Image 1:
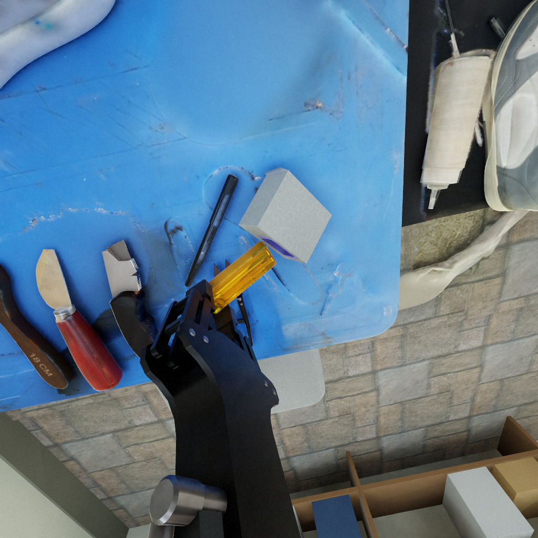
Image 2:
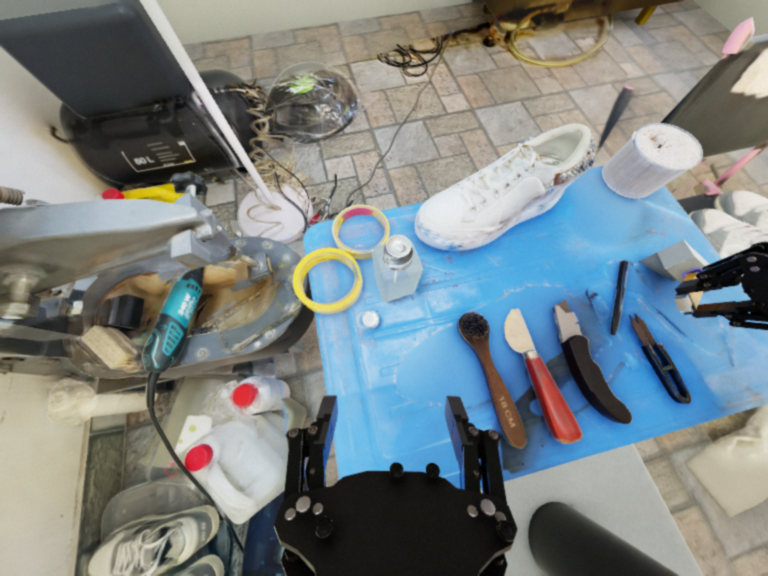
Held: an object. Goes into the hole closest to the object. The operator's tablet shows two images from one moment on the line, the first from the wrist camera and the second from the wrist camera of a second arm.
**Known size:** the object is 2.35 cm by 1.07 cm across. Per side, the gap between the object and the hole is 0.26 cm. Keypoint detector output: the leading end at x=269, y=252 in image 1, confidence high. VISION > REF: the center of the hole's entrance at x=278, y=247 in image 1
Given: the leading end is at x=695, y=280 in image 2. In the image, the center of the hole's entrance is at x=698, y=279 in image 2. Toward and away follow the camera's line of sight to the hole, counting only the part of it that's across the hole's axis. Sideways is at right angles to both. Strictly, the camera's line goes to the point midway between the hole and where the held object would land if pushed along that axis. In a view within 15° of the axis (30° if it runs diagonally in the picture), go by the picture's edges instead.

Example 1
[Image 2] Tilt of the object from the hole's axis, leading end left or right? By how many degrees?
right, 14°

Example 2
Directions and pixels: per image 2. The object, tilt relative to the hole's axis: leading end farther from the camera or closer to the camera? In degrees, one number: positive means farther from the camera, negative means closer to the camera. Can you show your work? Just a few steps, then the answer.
Leading end at x=695, y=280
50 mm back along its center line: x=688, y=296
If it were straight, that would be at x=709, y=303
The difference has a component of 10.3 px closer to the camera
At about 0.72 px/mm, that's 10.3 / 0.72 = 14.3 mm
Its back end leans asin(14.3 / 50) = 17° that way, so its leading end points farther from the camera
=> 17

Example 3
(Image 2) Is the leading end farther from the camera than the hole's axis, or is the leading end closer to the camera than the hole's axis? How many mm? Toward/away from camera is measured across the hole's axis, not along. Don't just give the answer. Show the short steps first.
Image 2: leading end at x=695, y=280, hole at x=698, y=279
Image 1: leading end at x=269, y=252, hole at x=278, y=247
Let g be the gap along the axis, d the offset away from image 2's camera, and s the offset to the right in image 2
s ≈ -2.8 mm
In image 2 it looks 0.8 mm out along the axis: 0.59 g + 0.81 d = 0.8
In image 1 it looks 6.6 mm out along the axis: 0.98 g + 0.14 d - 0.15 s = 6.6
Solving: g = 6.9 mm, d = -4.0 mm
=> closer, 4.0 mm

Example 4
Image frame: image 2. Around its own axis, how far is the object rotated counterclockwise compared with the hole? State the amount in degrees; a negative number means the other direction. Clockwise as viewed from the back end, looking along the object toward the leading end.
-13
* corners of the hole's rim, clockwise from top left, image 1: x=260, y=238, x=271, y=239, x=295, y=257, x=283, y=254
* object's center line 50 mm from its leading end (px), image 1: x=220, y=291
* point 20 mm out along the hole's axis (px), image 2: x=703, y=287
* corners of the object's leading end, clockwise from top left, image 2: x=686, y=273, x=698, y=271, x=705, y=287, x=693, y=289
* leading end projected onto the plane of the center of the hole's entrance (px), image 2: x=694, y=277
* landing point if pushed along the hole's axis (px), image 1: x=273, y=244
